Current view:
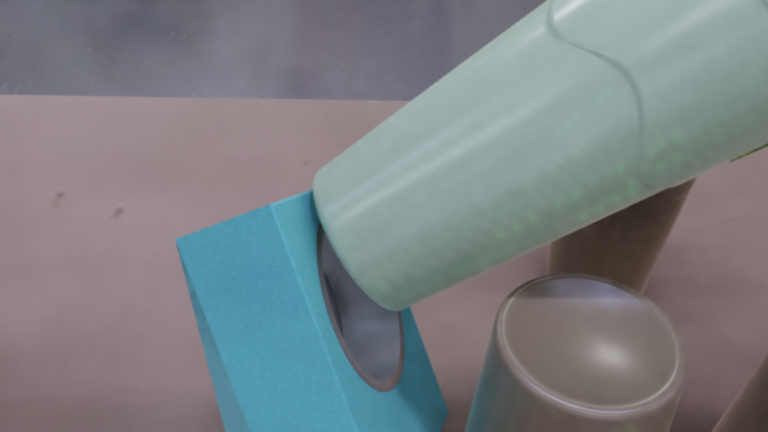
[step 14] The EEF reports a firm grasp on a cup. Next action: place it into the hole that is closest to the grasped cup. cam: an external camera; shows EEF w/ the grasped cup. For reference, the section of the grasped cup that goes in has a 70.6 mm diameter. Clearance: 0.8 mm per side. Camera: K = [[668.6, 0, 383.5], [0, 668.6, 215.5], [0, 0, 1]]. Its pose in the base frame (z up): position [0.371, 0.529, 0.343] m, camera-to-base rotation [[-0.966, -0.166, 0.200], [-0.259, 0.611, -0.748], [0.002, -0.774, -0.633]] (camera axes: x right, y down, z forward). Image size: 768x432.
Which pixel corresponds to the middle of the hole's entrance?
(364, 295)

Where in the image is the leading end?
(359, 240)

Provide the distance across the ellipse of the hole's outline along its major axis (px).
172

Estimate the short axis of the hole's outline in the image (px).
63

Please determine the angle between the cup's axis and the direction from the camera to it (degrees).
72

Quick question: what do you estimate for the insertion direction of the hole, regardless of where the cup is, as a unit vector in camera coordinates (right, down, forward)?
[-0.90, 0.31, 0.30]

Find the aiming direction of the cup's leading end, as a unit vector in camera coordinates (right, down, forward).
[-0.83, 0.49, 0.27]

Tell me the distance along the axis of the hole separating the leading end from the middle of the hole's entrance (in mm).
7.0

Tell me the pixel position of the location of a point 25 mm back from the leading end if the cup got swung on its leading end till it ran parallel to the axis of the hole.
(414, 222)

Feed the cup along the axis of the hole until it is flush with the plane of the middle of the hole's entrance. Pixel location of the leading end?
(344, 245)

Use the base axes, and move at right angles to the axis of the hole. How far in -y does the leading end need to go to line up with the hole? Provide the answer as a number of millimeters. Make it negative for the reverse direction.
-8.1

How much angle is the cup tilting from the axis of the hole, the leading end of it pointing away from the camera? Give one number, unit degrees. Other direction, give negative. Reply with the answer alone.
-1

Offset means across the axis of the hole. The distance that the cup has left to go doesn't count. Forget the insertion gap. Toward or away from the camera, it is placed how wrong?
Too much toward the camera

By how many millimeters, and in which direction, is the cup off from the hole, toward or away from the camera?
5.3 mm toward the camera

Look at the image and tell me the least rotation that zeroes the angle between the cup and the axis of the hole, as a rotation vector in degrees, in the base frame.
[-2, -9, -7]

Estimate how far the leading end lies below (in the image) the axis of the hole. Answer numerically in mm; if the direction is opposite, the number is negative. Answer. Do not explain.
-22.5

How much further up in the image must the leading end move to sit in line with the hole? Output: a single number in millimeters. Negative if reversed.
-22.5

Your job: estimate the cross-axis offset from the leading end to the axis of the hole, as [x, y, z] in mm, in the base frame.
[-11.0, 8.1, -18.7]
